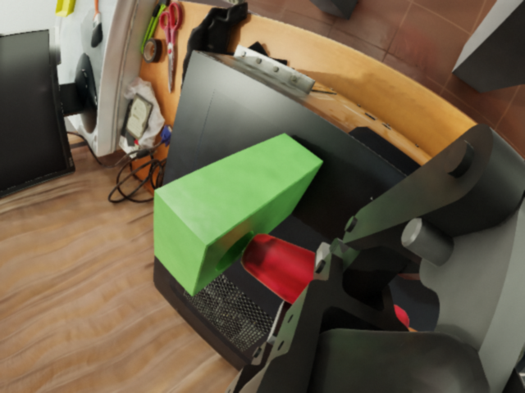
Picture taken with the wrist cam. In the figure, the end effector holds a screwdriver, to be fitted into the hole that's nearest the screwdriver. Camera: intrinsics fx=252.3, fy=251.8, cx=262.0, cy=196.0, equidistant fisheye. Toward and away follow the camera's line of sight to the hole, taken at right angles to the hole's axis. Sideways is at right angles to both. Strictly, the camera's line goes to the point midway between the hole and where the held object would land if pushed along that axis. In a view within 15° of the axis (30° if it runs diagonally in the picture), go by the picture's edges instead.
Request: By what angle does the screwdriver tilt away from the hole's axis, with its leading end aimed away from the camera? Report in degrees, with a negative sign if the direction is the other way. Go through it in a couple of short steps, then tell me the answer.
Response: If it were straight, the screwdriver would be seen about 79° from end-on
It's seen about 85° from end-on
Its rear end leans 85 - 79 = 6° farther from the camera, so its leading end points closer to the camera
So: -6

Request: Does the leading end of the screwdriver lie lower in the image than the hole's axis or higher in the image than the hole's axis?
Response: higher

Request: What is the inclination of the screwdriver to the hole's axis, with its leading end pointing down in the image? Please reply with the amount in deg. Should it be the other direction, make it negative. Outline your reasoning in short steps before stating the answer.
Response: Leading end at (246, 246)
30 mm back along its center line: (297, 275)
If it were straight, that would be at (291, 285)
The difference has a component of 12.2 px up in the image
At about 1.99 px/mm, that's 12.2 / 1.99 = 6.1 mm
Its rear end leans asin(6.1 / 30) = 12° that way, so its leading end points down in the image
So: +12

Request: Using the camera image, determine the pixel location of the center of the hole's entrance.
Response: (235, 251)

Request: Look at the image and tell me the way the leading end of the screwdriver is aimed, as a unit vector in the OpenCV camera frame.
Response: [-0.86, -0.49, 0.13]

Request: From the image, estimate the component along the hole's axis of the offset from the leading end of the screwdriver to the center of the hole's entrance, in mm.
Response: 2.9

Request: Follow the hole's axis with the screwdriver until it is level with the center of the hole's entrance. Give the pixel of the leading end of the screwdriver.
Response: (242, 242)
